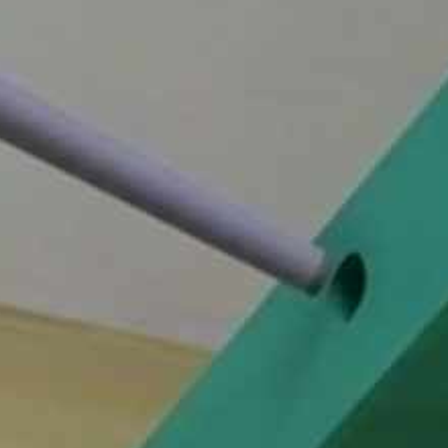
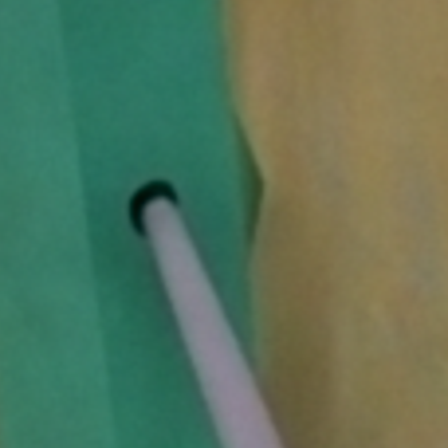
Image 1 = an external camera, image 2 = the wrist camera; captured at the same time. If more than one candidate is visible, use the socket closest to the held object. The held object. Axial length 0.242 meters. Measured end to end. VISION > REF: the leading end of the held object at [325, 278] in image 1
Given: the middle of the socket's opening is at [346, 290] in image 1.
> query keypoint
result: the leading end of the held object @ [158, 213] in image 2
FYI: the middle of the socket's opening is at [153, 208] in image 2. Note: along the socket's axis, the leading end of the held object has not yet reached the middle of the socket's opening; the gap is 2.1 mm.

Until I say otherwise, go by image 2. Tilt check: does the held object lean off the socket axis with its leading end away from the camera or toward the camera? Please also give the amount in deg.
14.2 degrees away
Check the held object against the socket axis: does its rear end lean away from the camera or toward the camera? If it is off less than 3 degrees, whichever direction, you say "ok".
Toward
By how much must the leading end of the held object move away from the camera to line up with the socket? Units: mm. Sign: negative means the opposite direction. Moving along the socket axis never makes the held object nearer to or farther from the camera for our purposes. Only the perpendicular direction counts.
+0.5
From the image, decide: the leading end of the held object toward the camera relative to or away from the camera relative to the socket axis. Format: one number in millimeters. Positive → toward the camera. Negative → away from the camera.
+0.5
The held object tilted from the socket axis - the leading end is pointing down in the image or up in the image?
Up
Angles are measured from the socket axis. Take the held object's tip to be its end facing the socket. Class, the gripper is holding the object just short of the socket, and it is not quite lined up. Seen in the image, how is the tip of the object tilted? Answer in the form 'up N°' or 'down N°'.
up 17.2°
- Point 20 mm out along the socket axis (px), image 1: [137, 232]
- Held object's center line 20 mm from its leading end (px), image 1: [117, 169]
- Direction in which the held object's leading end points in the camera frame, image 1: [0.89, 0.46, 0.04]
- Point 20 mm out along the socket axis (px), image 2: [249, 256]
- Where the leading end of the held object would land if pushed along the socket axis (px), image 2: [149, 208]
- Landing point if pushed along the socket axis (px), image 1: [346, 284]
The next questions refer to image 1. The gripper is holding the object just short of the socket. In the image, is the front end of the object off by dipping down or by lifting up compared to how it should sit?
down
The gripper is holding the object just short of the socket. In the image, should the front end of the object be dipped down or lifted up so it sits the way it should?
up
